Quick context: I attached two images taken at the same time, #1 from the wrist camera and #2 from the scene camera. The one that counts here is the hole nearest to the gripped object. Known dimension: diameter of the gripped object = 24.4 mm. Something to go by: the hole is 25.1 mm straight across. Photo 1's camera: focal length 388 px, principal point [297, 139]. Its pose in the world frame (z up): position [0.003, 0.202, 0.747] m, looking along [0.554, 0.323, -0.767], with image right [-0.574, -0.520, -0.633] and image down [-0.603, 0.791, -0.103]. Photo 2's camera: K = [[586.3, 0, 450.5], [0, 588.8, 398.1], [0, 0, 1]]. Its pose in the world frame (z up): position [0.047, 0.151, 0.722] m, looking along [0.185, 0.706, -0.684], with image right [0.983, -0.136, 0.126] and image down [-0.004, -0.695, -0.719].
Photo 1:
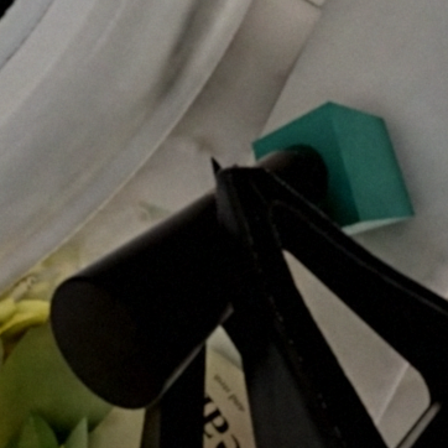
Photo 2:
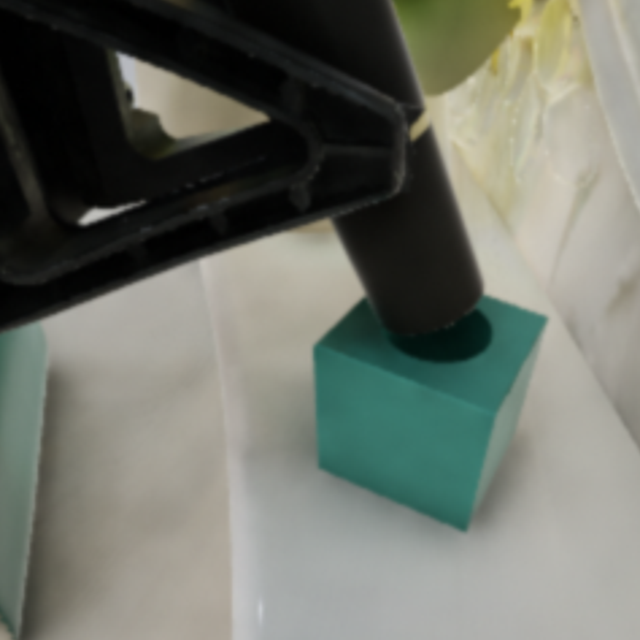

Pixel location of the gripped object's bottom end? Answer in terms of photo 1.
[288, 185]

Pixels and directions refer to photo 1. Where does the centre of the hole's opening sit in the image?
[298, 180]

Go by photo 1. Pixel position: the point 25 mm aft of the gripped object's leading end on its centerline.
[251, 217]

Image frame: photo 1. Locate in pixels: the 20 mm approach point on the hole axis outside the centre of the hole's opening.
[256, 178]

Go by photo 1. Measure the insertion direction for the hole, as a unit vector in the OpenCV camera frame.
[0.63, 0.10, 0.77]

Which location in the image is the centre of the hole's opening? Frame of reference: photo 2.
[437, 326]

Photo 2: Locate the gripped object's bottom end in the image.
[431, 301]

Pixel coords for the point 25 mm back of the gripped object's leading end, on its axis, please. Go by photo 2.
[388, 193]

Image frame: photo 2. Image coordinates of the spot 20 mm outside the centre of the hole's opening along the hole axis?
[448, 246]

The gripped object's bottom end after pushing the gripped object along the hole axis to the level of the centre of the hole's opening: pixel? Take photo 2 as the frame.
[428, 323]

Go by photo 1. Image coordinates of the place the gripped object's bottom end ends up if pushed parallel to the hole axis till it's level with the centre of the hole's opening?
[299, 185]

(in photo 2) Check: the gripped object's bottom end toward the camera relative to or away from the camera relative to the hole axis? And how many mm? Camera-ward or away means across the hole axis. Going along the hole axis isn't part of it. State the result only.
away, 0.6 mm

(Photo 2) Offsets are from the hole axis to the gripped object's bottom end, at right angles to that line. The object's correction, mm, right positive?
2.0 mm

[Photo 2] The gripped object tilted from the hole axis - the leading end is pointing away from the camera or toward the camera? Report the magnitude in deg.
toward, 1 deg

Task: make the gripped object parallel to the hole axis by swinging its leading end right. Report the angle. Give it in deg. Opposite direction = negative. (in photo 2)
-26

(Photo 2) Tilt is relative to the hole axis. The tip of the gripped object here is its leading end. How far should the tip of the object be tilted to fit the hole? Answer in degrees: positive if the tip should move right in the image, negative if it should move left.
-26°

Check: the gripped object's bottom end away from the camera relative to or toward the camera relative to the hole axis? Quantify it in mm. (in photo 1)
toward, 0.8 mm
